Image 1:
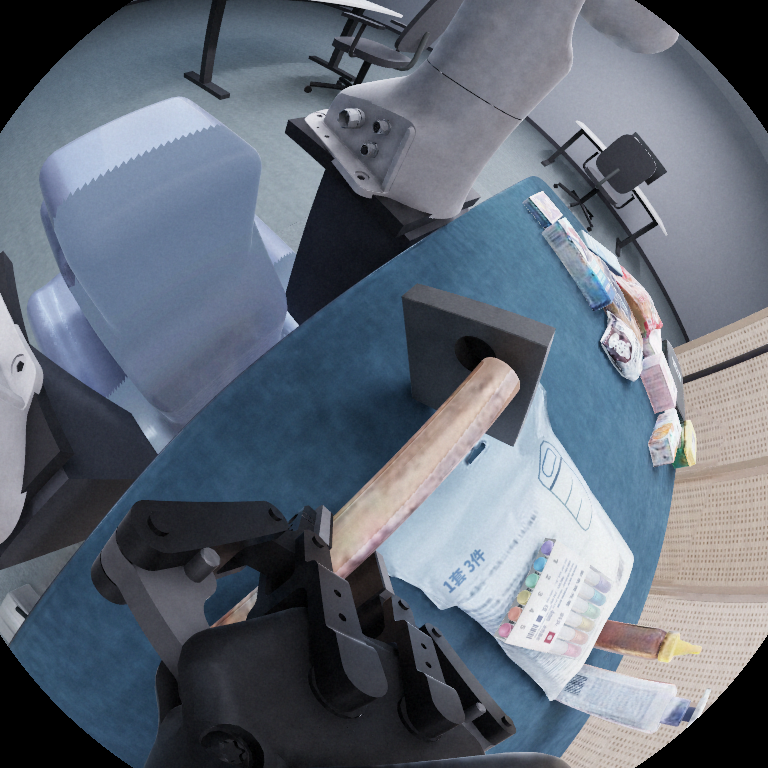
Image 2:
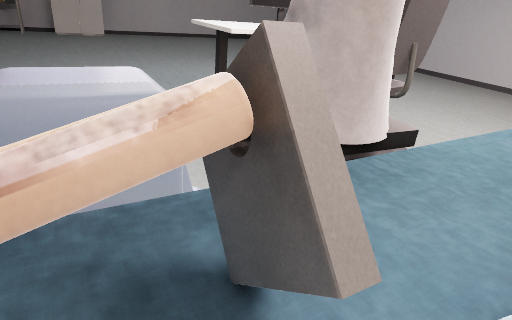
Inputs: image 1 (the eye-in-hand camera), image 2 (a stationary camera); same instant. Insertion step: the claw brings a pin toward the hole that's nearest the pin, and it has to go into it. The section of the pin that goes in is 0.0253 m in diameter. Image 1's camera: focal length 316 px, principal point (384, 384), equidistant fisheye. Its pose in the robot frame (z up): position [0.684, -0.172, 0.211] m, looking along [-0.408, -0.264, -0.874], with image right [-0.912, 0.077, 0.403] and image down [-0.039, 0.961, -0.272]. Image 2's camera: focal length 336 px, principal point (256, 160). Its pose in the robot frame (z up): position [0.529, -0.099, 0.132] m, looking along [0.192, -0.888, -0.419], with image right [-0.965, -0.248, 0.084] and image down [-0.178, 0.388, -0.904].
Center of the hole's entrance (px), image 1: (475, 356)
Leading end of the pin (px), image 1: (502, 373)
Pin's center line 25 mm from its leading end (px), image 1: (474, 406)
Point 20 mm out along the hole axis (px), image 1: (458, 378)
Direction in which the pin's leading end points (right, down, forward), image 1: [0.70, -0.69, 0.21]
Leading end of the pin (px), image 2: (238, 103)
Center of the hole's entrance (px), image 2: (235, 126)
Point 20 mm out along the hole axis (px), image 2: (190, 130)
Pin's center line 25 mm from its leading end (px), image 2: (175, 128)
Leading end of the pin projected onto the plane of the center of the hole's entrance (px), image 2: (253, 102)
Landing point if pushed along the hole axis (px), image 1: (506, 365)
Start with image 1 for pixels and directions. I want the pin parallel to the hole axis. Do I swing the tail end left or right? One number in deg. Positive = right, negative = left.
6.4
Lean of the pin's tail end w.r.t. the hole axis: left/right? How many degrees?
Left, 6.4 deg
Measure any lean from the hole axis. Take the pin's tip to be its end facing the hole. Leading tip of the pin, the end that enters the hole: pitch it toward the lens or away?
Away
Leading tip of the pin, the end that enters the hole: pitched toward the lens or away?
Toward the lens
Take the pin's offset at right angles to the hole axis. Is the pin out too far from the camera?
No
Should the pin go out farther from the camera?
Yes
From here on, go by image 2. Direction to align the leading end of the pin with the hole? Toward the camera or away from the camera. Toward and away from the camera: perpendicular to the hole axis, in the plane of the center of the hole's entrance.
Away
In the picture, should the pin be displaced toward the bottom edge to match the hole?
Yes
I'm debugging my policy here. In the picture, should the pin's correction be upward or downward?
Downward
